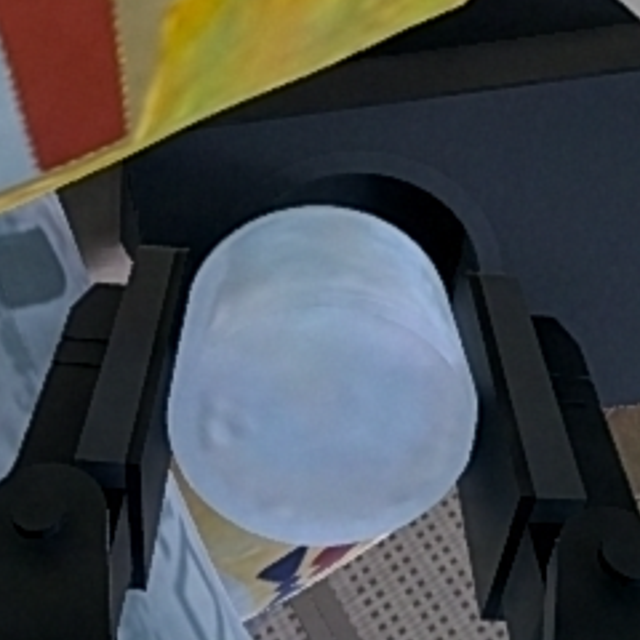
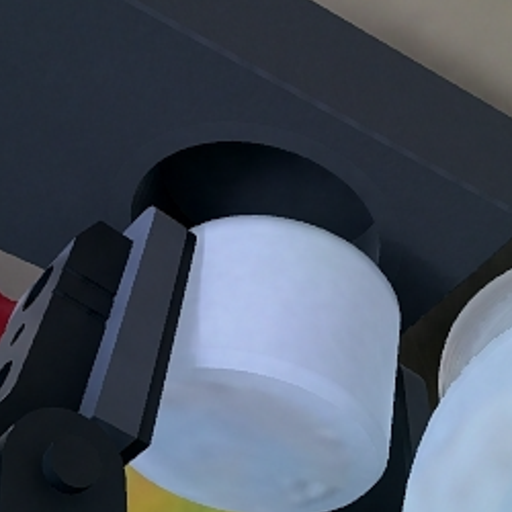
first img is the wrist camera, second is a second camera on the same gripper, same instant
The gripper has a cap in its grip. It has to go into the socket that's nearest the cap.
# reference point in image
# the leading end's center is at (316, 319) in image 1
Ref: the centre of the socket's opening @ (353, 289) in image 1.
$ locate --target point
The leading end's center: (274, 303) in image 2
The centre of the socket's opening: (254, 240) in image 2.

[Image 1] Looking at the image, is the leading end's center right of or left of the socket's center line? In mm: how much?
6 mm left
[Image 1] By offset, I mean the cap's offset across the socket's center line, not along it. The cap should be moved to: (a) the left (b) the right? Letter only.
b
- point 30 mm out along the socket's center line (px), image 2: (207, 405)
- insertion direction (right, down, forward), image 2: [0.14, -0.70, 0.70]
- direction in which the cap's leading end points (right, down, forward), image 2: [0.14, -0.70, 0.70]
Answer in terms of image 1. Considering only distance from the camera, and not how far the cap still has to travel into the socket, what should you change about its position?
Move it farther from the camera
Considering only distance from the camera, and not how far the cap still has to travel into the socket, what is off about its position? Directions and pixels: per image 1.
It is too close to the camera
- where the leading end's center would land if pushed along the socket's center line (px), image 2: (285, 260)
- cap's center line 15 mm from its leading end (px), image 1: (320, 382)
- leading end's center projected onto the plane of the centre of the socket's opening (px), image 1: (314, 288)
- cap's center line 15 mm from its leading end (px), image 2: (255, 386)
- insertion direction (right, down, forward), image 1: [0.01, -0.40, 0.92]
